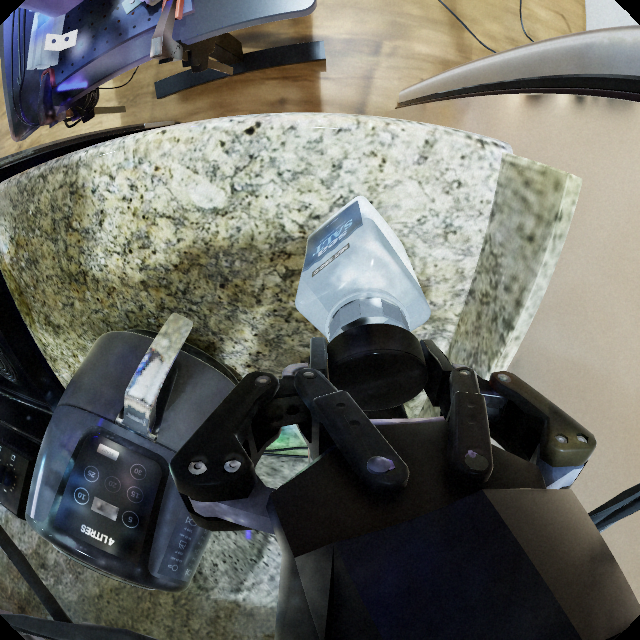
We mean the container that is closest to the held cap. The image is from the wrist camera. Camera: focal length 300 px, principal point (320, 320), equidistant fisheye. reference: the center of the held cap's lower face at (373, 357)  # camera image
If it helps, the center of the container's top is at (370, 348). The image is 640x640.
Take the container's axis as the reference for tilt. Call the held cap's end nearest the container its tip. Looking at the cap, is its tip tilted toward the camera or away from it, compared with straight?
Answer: toward
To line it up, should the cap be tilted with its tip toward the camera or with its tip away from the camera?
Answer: Tilt it 8° with its tip away from the camera.
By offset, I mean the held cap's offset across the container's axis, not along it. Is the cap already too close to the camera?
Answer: Yes
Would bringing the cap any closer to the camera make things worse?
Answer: Yes
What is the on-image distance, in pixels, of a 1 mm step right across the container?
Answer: 1.7
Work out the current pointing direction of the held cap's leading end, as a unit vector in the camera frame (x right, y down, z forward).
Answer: [0.02, -0.71, 0.70]
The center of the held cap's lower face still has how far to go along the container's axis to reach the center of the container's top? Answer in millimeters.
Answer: 11.9 mm
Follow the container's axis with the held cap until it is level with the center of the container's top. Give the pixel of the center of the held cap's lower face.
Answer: (371, 343)
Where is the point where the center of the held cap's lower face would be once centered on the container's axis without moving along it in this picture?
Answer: (372, 362)
